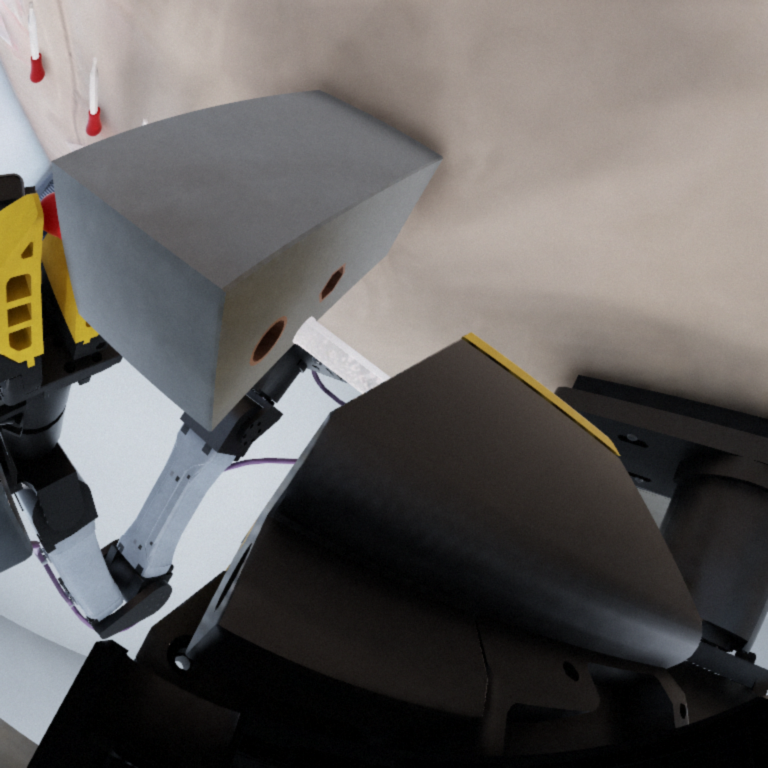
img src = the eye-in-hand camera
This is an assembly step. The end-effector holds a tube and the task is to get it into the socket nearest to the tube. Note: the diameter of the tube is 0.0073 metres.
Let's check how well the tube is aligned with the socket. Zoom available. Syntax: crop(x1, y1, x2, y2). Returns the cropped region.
crop(190, 210, 410, 430)
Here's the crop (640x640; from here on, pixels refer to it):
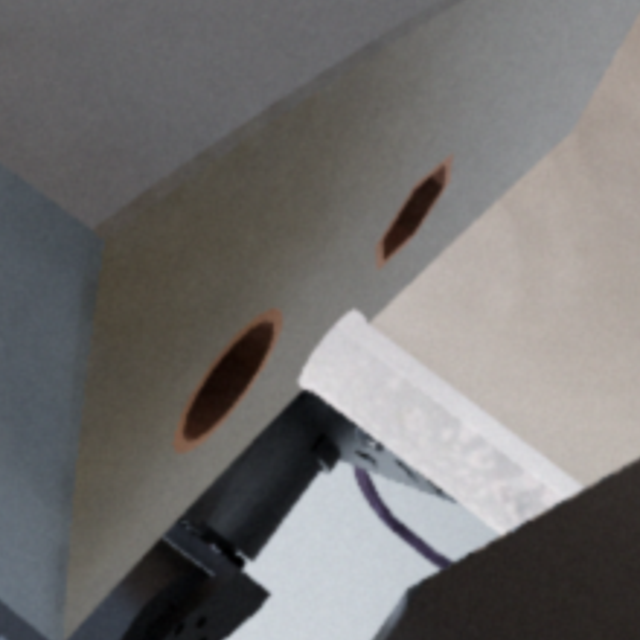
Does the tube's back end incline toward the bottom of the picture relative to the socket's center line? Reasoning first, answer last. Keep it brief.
Leading end at (328, 347)
20 mm back along its center line: (531, 502)
If it were straight, that would be at (536, 496)
The difference has a component of 7.8 px toward the bottom of the picture
At about 12.97 px/mm, that's 7.8 / 12.97 = 0.6 mm
Its back end leans asin(0.6 / 20) = 2° that way, so its leading end points toward the top of the picture
Answer: Yes
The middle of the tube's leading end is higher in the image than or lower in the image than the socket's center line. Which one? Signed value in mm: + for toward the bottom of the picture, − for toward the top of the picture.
-6.5
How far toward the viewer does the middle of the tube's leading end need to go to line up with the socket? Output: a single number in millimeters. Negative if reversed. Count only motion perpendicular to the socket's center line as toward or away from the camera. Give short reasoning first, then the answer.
Leading end at (328, 347), socket at (229, 381)
Gap along the axis ≈ 3.8 mm
Pushed straight in, it lands at (289, 319)
Its miss has a component of 13.3 px away from the viewer
Scale that way ≈ 3.32 px/mm
Offset = 13.3 / 3.32 = 4.0 mm
Answer: 4.0
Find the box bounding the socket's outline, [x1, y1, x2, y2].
[183, 321, 273, 441]
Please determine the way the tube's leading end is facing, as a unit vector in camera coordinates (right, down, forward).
[-0.79, -0.61, -0.07]
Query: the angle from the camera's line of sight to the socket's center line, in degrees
75
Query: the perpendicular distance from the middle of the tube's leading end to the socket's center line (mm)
7.7
